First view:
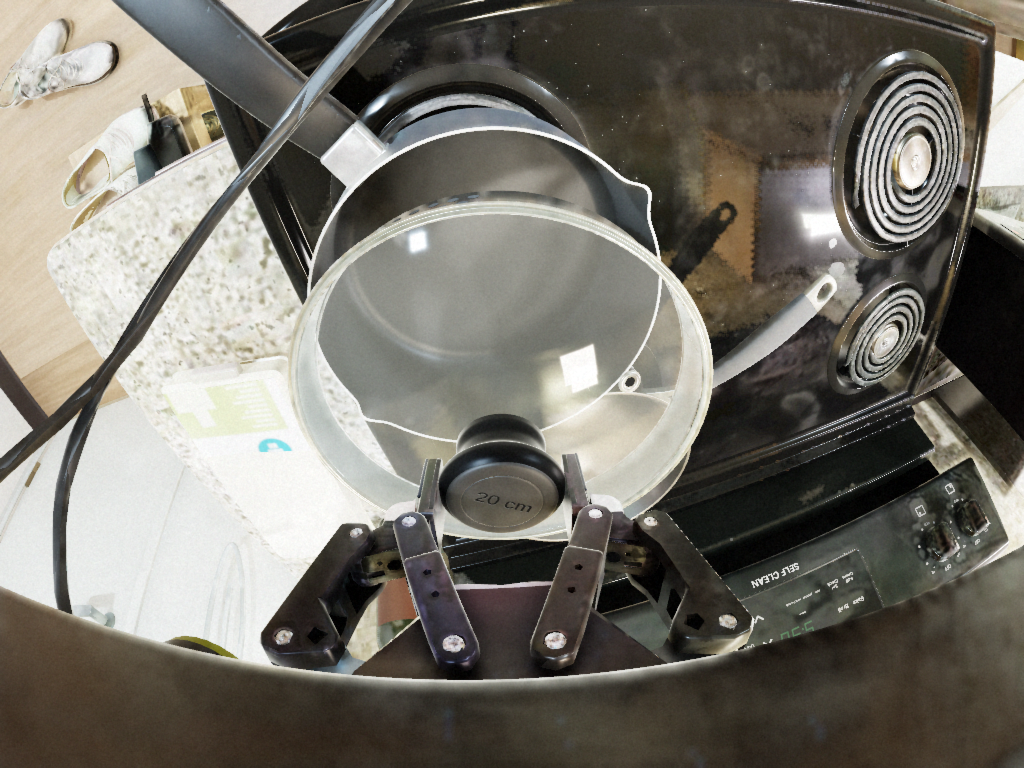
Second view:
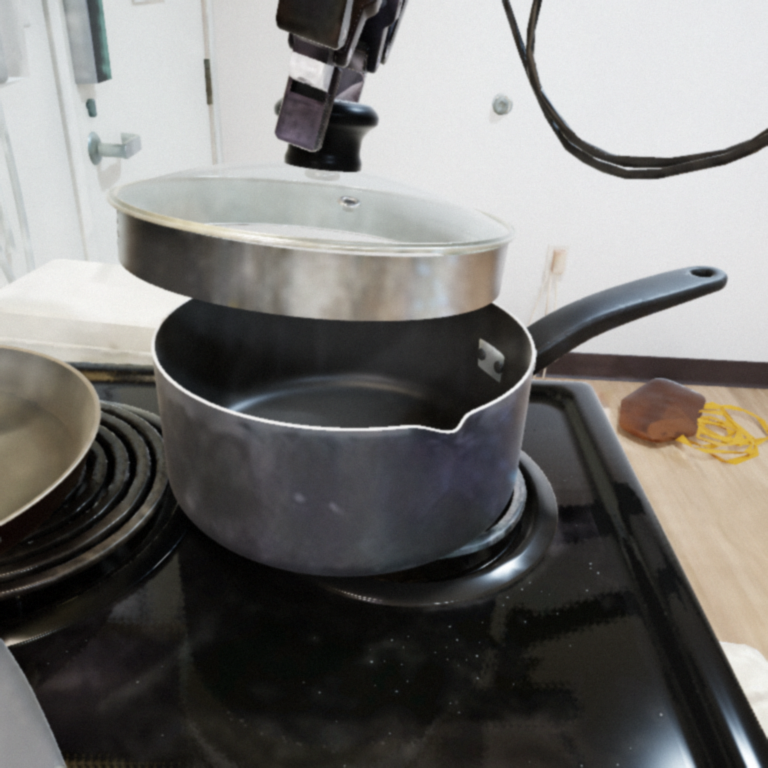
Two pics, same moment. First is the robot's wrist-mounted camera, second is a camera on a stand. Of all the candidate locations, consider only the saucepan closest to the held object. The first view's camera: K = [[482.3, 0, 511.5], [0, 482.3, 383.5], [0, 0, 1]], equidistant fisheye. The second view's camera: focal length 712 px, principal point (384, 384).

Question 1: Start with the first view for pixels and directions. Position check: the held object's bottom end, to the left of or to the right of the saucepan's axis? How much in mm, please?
3.7 mm left

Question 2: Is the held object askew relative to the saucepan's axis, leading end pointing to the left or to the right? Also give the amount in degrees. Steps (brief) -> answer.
Leading end at (499, 378)
50 mm back along its center line: (501, 446)
If it were straight, that would be at (515, 449)
The difference has a component of 13.3 px to the left
At about 2.27 px/mm, that's 13.3 / 2.27 = 5.9 mm
Its rear end leans asin(5.9 / 50) = 7° that way, so its leading end points to the right
So: 7 degrees right

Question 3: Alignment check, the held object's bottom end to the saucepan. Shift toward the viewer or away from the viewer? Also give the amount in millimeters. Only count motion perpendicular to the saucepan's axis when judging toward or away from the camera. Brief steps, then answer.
The first view: leading end at (499, 378), saucepan at (491, 313)
The second view: leading end at (315, 264), saucepan at (345, 332)
Let g be the gap along the axis, d the offset away from the first view's camera, and s the offset to the right in the first view
s ≈ -3.7 mm
In the first view it looks 33.9 mm out along the axis: 0.53 g + 0.85 d + 0.01 s = 33.9
In the second view it looks 35.9 mm out along the axis: 0.91 g + 0.03 d - 0.42 s = 35.9
Solving: g = 37.2 mm, d = 16.7 mm
So: 16.7 mm toward

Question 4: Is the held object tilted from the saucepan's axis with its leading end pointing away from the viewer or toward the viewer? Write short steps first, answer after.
If it were straight, the held object would be seen about 40° from end-on
It's seen about 36° from end-on
Its rear end leans 40 - 36 = 4° toward the viewer, so its leading end points away from the viewer
So: Away
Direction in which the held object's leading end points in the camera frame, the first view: [-0.03, -0.60, 0.80]
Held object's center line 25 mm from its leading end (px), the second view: (319, 216)
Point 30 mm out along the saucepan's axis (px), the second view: (346, 281)
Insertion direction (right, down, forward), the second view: [-0.04, 0.87, 0.48]
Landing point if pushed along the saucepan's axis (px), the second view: (315, 328)
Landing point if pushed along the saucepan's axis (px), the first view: (490, 338)

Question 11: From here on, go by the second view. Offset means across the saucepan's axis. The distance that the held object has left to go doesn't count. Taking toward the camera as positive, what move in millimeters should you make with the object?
5.4 mm

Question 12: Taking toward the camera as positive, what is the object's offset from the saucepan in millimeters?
-5.4 mm
